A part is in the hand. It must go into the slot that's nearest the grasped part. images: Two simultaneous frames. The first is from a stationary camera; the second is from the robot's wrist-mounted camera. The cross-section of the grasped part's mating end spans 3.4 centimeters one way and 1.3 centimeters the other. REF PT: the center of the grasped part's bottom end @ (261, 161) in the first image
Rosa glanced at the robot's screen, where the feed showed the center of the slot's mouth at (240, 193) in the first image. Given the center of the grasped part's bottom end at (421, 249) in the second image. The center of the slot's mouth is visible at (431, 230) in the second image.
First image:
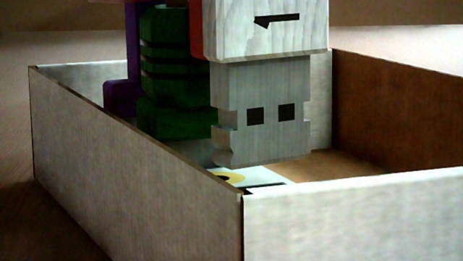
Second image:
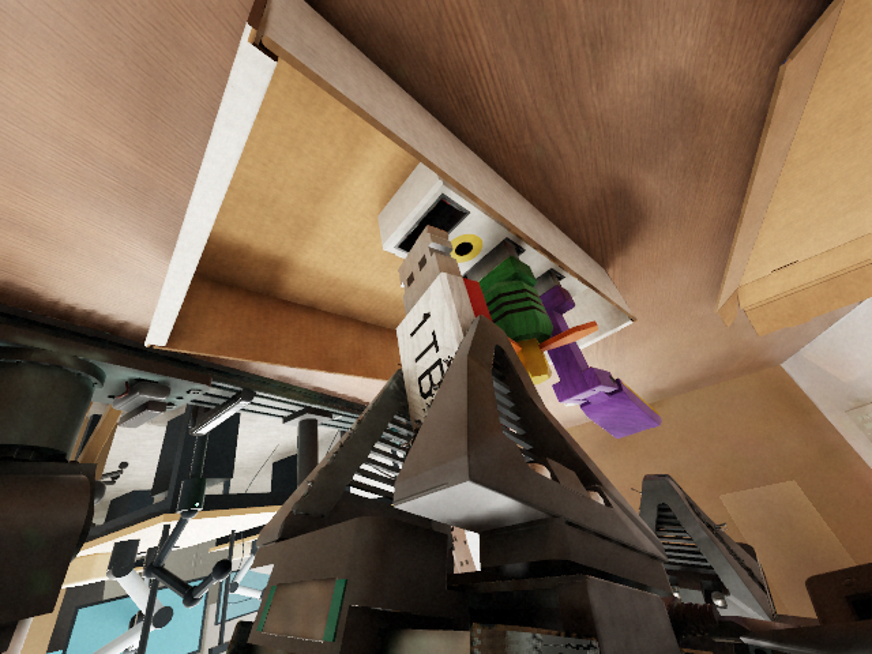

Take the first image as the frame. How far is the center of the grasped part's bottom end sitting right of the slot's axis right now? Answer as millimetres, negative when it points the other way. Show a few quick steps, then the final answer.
Leading end at (261, 161), slot at (240, 193)
Gap along the axis ≈ 12.3 mm
Pushed straight in, it lands at (262, 195)
Its miss has a component of 21.4 px right
Scale that way ≈ 2.78 px/mm
Offset = 21.4 / 2.78 = 7.7 mm
So: 7.7

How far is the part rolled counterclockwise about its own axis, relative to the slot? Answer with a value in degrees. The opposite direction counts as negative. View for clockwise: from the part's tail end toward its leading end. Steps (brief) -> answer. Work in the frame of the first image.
Across its leading end, its midline runs from (221, 167) to (300, 155)
Matched to the slot, that would run from (217, 166) to (304, 157)
So it's rolled about 10° counterclockwise
So: 10

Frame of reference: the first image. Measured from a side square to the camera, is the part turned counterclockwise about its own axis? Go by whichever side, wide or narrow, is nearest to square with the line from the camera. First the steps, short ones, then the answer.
Across its leading end, its midline runs from (221, 167) to (300, 155)
Square to the camera, that would run from (214, 162) to (308, 161)
So it's rolled about 33° counterclockwise
So: Yes

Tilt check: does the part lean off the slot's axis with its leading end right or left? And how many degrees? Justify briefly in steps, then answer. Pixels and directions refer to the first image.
Leading end at (261, 161)
50 mm back along its center line: (259, 21)
If it were straight, that would be at (259, 21)
The difference has a component of 0.2 px left
At about 2.87 px/mm, that's 0.2 / 2.87 = 0.1 mm
Its tail end leans asin(0.1 / 50) = 0° that way
So: 0 deg

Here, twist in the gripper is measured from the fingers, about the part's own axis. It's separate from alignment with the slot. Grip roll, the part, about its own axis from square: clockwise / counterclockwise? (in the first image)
Counterclockwise

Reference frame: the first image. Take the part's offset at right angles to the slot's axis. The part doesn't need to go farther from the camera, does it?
Yes, it does.

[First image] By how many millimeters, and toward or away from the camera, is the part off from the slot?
2.2 mm toward the camera.
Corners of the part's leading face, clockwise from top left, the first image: (212, 164), (290, 152), (310, 158), (230, 171)
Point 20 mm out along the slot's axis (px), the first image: (239, 139)
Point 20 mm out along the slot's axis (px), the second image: (438, 256)
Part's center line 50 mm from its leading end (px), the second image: (439, 325)
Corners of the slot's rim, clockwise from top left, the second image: (442, 197), (466, 213), (421, 258), (397, 246)
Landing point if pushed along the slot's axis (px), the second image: (417, 234)

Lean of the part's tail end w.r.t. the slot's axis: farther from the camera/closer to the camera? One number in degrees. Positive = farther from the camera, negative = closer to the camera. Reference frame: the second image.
-1
